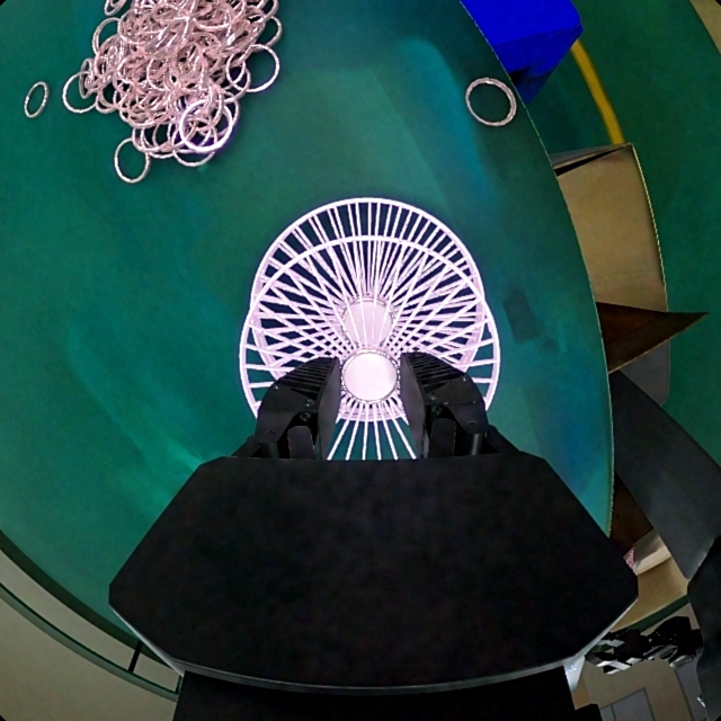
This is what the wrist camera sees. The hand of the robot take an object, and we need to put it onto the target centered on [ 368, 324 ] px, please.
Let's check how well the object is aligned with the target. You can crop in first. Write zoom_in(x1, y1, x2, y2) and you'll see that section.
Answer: zoom_in(230, 180, 620, 570)
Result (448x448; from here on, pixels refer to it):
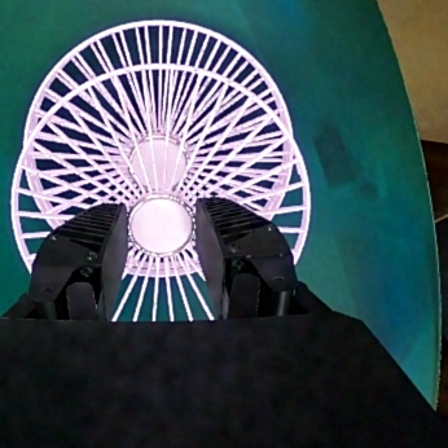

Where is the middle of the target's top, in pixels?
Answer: (159, 165)

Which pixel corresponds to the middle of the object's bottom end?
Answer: (161, 216)

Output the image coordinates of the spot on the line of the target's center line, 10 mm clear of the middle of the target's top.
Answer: (159, 172)

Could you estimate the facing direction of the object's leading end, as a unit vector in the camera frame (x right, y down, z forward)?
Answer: [0.02, -0.35, 0.94]

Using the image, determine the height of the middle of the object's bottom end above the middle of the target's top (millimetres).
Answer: 19.0 mm

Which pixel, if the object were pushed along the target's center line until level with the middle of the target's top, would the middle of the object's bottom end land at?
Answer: (160, 200)

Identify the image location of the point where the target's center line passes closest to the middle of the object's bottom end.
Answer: (159, 179)

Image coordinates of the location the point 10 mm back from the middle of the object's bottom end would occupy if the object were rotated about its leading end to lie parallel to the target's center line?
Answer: (161, 227)

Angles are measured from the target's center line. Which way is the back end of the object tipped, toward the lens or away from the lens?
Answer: Toward the lens

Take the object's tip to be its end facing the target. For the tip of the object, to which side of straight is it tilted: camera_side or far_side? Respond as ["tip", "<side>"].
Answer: ["tip", "far_side"]

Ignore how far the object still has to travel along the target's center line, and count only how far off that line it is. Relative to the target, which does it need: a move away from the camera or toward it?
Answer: toward

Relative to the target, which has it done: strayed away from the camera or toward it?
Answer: away

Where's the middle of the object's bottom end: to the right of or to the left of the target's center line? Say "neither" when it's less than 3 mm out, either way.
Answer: neither

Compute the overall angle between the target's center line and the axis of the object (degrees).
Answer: 5°

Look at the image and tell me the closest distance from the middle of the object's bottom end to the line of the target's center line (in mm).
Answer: 18.9 mm
